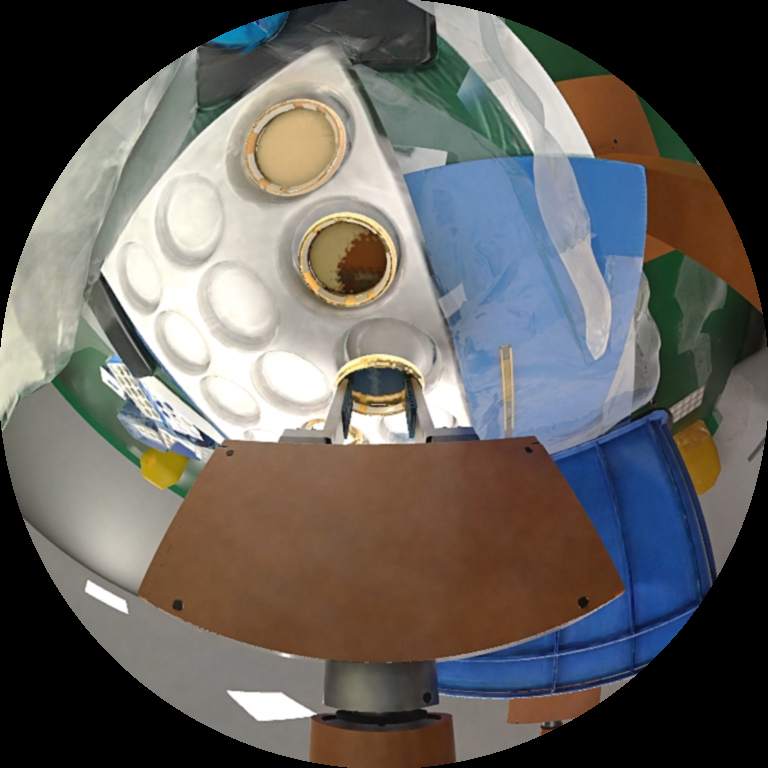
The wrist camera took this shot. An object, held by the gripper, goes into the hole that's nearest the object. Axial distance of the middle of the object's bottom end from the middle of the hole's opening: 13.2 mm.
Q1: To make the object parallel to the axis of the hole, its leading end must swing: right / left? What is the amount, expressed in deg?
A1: Right, 8 deg

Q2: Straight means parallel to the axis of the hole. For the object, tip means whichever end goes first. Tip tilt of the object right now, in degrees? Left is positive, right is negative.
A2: +8°

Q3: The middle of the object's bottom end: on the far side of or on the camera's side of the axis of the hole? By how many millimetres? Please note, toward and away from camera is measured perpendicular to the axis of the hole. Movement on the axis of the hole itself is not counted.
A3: Far side, 6.1 mm

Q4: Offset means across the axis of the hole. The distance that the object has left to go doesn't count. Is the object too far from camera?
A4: Yes

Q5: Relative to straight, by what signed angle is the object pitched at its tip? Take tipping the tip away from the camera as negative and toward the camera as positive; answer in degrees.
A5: +9°

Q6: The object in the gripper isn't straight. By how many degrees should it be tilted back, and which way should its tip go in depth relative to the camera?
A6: 9°, tip away from the camera

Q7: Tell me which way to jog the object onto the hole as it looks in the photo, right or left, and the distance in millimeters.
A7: Right, 4.5 millimeters

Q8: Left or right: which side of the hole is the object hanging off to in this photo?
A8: left

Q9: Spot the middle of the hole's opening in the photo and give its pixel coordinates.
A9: (387, 366)

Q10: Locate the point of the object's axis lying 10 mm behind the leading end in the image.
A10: (379, 393)

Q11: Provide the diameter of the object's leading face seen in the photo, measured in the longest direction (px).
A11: 86 px

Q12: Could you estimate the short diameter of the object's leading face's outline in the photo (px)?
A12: 53 px

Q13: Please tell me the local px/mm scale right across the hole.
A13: 1.3

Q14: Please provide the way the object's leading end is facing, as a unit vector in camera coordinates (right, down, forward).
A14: [-0.02, -0.80, 0.60]

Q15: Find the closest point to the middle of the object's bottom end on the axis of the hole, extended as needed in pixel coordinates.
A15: (386, 377)

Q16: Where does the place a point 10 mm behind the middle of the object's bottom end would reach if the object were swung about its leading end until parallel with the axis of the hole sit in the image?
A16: (377, 392)

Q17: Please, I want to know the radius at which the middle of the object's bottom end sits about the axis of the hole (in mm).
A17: 7.6 mm
